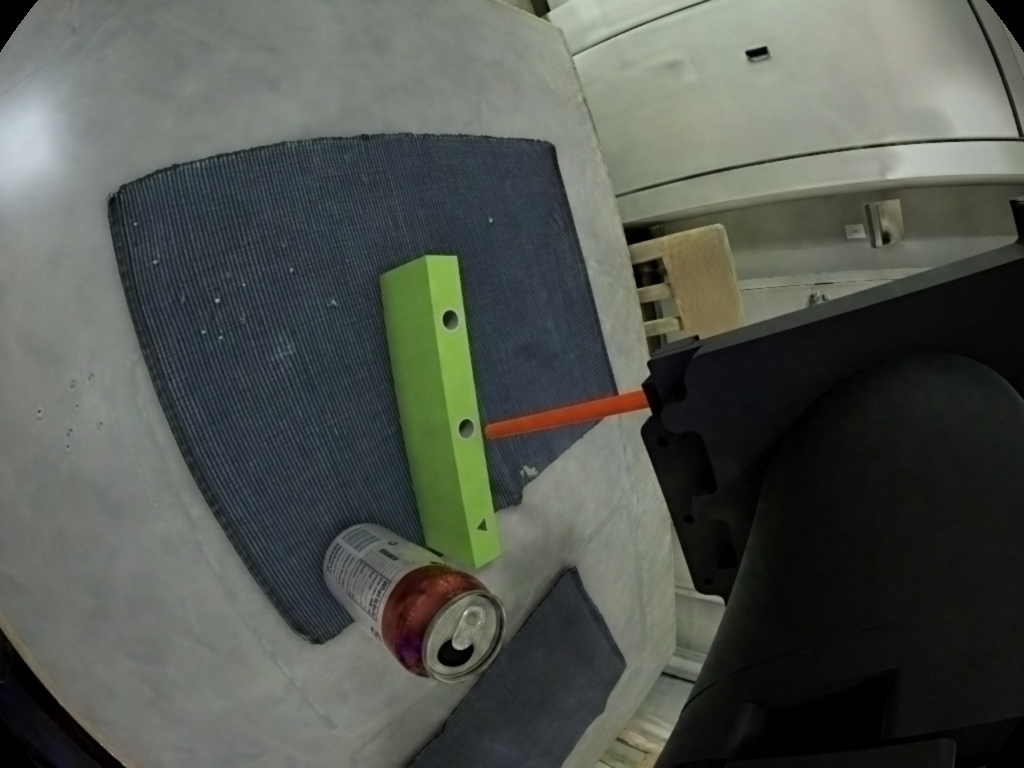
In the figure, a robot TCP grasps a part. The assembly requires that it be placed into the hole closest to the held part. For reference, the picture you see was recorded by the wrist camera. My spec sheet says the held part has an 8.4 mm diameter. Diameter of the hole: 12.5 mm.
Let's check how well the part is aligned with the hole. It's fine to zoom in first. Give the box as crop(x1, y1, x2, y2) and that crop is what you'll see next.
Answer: crop(440, 380, 540, 480)
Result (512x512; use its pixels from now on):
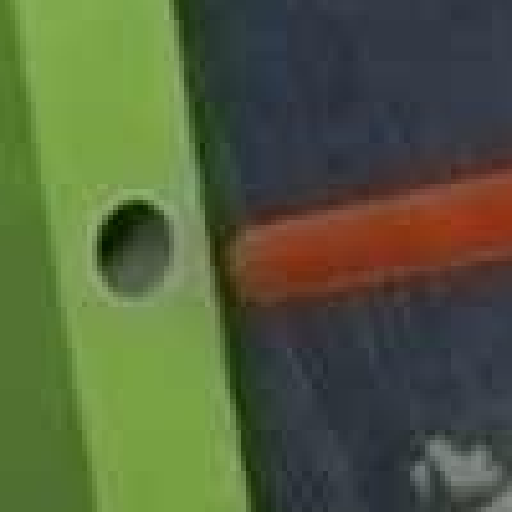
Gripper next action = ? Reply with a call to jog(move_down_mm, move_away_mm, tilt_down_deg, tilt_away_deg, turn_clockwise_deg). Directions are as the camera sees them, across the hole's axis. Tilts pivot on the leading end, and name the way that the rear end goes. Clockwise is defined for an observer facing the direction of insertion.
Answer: jog(-0.1, -1.9, 12, 4, 0)
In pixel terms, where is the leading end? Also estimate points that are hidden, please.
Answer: [255, 265]
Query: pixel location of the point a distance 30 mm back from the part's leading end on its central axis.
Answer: [432, 229]
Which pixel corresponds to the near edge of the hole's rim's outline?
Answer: [96, 245]
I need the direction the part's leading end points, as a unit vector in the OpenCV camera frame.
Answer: [-0.68, 0.21, 0.71]
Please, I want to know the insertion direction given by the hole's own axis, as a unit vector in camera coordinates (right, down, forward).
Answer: [-0.72, 0.00, 0.70]
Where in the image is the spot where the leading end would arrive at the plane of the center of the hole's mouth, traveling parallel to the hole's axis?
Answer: [146, 252]
